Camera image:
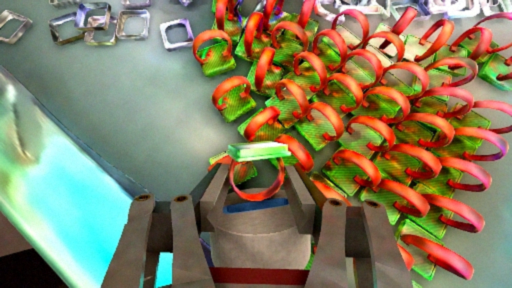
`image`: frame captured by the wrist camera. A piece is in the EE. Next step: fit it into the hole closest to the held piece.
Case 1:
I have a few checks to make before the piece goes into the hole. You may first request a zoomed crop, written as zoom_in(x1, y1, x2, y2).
zoom_in(180, 100, 300, 220)
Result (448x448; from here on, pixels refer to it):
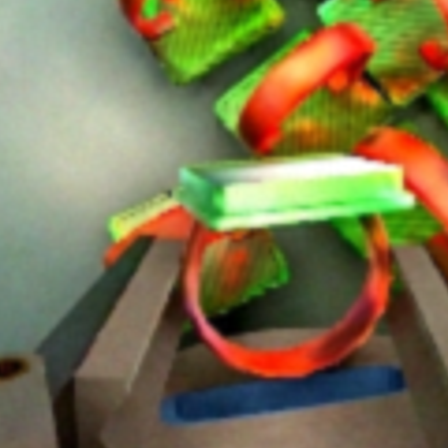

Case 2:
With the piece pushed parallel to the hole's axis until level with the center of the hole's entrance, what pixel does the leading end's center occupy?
(294, 379)

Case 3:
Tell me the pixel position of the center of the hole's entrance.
(294, 391)

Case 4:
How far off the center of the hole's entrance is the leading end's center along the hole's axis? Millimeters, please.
2.3 mm

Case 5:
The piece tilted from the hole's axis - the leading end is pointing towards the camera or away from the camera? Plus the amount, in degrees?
1° away

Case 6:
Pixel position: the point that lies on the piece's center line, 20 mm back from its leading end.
(289, 287)

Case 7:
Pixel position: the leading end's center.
(293, 370)

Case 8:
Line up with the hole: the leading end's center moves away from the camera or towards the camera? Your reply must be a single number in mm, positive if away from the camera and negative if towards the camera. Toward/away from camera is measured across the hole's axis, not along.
-6.3

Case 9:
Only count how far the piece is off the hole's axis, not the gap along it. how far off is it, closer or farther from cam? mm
farther, 6.3 mm

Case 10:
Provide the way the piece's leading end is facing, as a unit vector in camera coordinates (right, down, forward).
[0.05, 0.99, 0.12]
